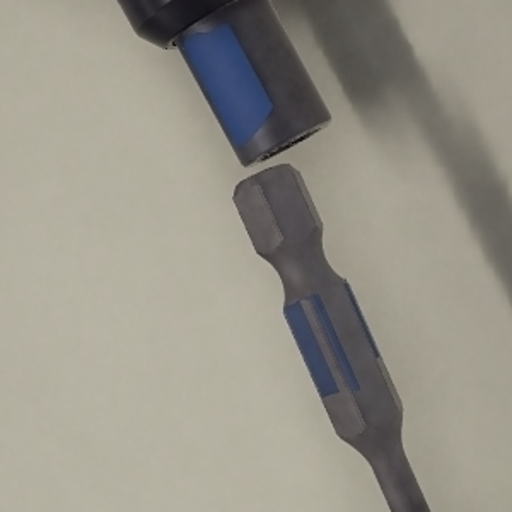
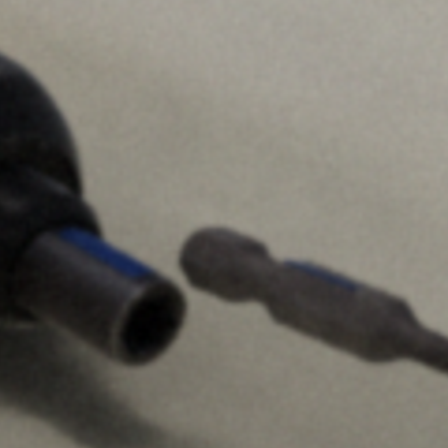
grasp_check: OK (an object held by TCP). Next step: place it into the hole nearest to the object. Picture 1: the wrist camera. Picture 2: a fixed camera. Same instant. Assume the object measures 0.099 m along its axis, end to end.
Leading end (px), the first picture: (261, 174)
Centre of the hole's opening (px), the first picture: (289, 145)
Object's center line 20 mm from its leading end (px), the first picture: (347, 368)
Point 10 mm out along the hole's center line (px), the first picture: (336, 232)
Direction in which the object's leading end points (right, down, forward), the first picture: [-0.40, -0.91, 0.01]
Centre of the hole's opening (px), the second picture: (150, 325)
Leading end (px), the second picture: (198, 252)
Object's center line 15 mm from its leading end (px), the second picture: (308, 298)
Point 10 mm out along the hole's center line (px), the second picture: (220, 366)
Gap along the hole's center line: 1.6 mm
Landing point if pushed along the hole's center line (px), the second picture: (187, 246)
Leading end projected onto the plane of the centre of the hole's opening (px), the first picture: (253, 159)
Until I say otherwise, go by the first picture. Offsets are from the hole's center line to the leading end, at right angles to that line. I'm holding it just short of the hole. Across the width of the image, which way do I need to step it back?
To the right.
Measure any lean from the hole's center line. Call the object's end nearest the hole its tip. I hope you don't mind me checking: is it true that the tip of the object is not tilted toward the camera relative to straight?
Yes
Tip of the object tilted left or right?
Right
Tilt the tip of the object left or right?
Left
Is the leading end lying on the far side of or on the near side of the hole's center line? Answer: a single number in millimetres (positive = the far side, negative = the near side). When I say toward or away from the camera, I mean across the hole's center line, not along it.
-8.5
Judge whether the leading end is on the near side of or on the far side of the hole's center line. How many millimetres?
8.5 mm to the near side
